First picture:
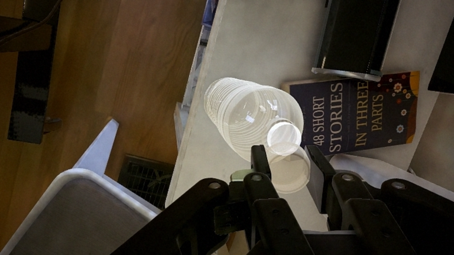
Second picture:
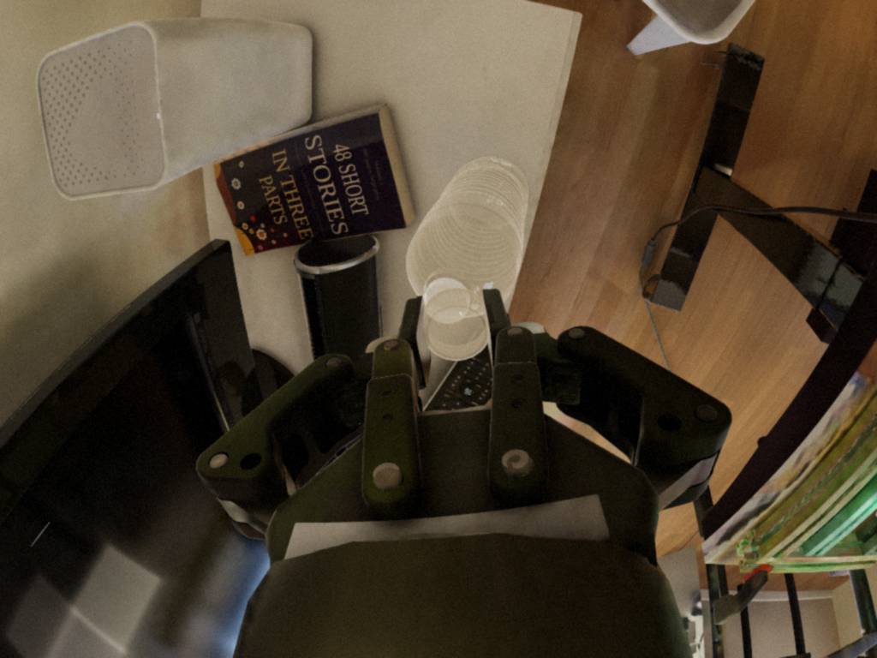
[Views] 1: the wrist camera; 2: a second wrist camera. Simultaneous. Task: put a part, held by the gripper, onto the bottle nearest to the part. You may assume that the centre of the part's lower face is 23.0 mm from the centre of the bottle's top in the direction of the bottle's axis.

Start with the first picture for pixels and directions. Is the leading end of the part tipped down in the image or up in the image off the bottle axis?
up

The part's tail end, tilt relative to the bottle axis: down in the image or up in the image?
down

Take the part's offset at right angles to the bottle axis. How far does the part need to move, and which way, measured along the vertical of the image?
7 mm toward the top

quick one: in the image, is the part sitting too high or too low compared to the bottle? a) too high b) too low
b

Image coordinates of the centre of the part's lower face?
(283, 163)

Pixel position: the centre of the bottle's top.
(286, 140)

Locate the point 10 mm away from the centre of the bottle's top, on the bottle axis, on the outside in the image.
(292, 144)

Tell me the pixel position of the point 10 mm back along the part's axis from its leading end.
(287, 171)

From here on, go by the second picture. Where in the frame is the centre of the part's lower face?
(456, 319)

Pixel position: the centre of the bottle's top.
(444, 304)

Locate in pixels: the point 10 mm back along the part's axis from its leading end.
(456, 331)

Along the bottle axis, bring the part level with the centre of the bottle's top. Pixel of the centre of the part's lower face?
(466, 291)

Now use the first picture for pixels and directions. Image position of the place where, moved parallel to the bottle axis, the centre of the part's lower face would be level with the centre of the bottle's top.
(270, 151)

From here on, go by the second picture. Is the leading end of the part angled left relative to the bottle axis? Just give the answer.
yes
